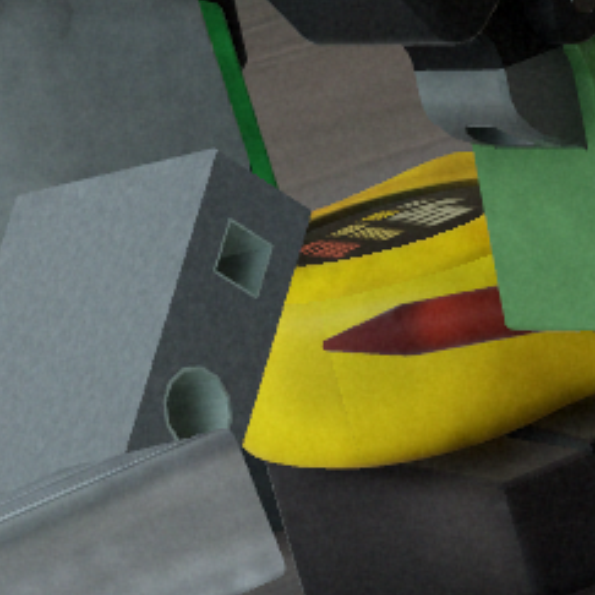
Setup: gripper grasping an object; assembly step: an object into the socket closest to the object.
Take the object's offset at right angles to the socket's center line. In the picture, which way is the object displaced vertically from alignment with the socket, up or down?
Up
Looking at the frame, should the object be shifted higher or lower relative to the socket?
Lower
